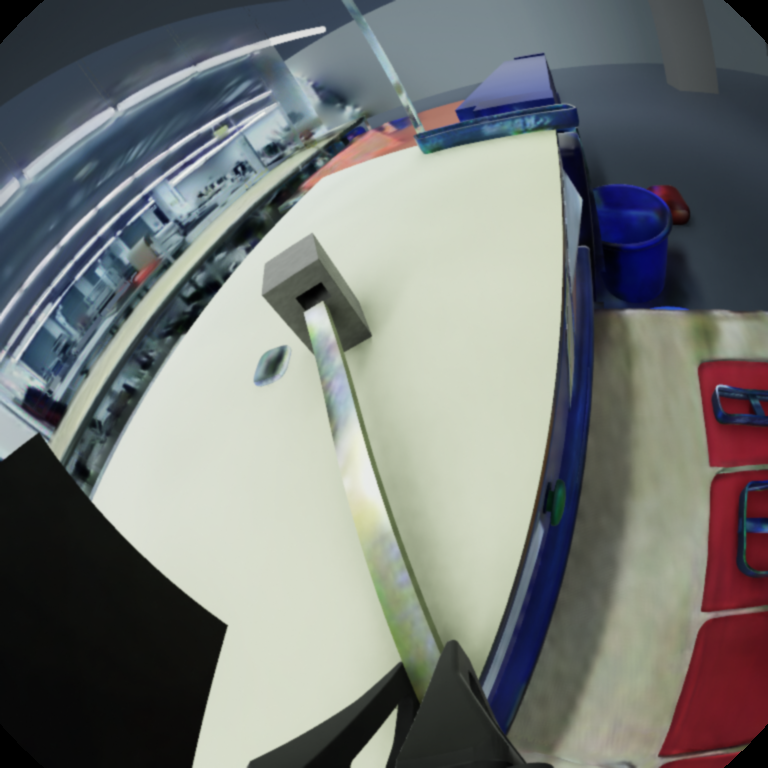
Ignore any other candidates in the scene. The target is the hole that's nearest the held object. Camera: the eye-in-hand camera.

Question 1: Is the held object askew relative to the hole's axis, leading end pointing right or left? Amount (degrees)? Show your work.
Leading end at [316, 310]
50 mm back along its center line: [332, 362]
If it were straight, that would be at [324, 356]
The difference has a component of 6.4 px right
At about 1.79 px/mm, that's 6.4 / 1.79 = 3.6 mm
Its rear end leans asin(3.6 / 50) = 4° that way, so its leading end points left
Final answer: Left, 4°
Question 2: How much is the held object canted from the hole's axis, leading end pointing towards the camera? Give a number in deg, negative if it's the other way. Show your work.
If it were straight, the held object would be seen about 31° from end-on
It's seen about 38° from end-on
Its rear end leans 38 - 31 = 7° farther from the camera, so its leading end points closer to the camera
Final answer: 7
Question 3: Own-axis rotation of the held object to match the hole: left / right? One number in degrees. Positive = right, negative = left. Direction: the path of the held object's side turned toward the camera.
-2
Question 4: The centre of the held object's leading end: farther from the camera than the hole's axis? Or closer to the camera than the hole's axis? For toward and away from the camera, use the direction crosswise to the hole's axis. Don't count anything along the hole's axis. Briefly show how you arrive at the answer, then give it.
Leading end at [316, 310], hole at [313, 297]
Gap along the axis ≈ 7.3 mm
Pushed straight in, it lands at [315, 304]
Its miss has a component of 7.9 px farther from the camera
Scale that way ≈ 1.28 px/mm
Offset = 7.9 / 1.28 = 6.2 mm
Final answer: Farther
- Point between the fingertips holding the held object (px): [433, 660]
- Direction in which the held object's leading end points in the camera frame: [-0.31, -0.73, 0.60]
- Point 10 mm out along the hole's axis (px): [314, 304]
